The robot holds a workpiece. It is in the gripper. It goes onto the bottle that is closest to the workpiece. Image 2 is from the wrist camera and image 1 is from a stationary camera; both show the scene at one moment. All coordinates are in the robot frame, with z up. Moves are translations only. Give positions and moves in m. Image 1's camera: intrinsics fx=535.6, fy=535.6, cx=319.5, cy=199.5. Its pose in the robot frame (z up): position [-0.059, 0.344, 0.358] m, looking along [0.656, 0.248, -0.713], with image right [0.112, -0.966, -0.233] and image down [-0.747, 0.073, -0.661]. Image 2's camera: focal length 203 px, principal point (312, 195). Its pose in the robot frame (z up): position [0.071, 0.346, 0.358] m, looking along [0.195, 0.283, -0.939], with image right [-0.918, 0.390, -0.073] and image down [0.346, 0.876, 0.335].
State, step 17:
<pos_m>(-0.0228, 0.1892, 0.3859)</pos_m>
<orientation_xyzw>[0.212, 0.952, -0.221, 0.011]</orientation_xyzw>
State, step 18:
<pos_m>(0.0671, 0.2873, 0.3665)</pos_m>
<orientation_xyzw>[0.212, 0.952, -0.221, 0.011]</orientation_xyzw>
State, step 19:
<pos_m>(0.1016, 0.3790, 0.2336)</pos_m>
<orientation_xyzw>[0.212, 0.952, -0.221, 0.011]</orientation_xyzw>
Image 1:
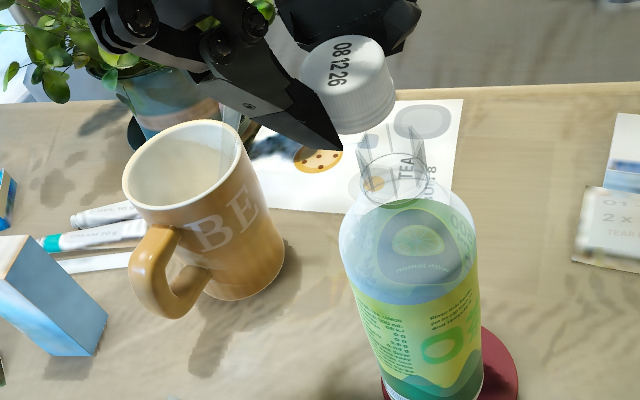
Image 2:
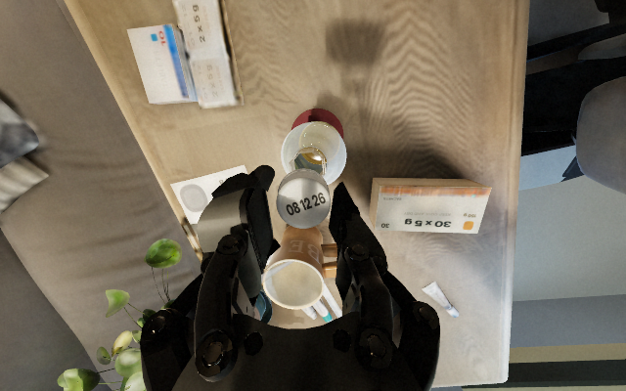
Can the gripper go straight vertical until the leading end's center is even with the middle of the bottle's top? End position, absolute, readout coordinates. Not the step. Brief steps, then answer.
Now at (0.1016, 0.3790, 0.2336)
Move by (0.0000, 0.0000, -0.0177)
x: 0.1016 + 0.0000 = 0.1016
y: 0.3790 + 0.0000 = 0.3790
z: 0.2336 - 0.0177 = 0.2159
Answer: (0.1016, 0.3790, 0.2159)

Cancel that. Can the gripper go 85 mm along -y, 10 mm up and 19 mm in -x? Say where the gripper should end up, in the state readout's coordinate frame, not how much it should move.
(0.0826, 0.2940, 0.2436)

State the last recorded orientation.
[0.212, 0.952, -0.221, 0.011]

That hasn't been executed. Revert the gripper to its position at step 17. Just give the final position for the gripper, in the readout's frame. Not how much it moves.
(-0.0228, 0.1892, 0.3859)
